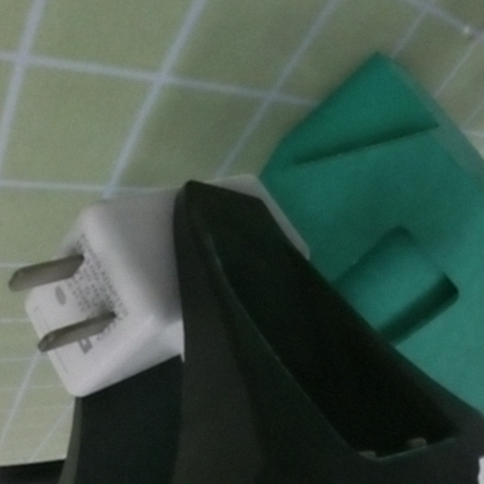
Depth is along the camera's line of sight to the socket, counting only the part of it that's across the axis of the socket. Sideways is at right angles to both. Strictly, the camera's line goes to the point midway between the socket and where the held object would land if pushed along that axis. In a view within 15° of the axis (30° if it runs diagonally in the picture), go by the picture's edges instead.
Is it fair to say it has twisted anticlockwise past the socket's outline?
No
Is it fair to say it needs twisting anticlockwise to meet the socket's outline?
Yes
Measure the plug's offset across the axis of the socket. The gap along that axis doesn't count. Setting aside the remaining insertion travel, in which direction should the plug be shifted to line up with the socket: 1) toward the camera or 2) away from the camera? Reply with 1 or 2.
1
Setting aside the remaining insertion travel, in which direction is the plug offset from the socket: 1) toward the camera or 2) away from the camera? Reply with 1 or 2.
2
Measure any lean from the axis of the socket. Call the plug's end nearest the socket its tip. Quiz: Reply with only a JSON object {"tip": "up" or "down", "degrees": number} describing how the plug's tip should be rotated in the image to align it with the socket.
{"tip": "up", "degrees": 4}
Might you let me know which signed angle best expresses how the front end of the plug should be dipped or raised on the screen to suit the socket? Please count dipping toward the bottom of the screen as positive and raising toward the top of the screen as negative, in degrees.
-4°
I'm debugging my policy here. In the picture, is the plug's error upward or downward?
Upward
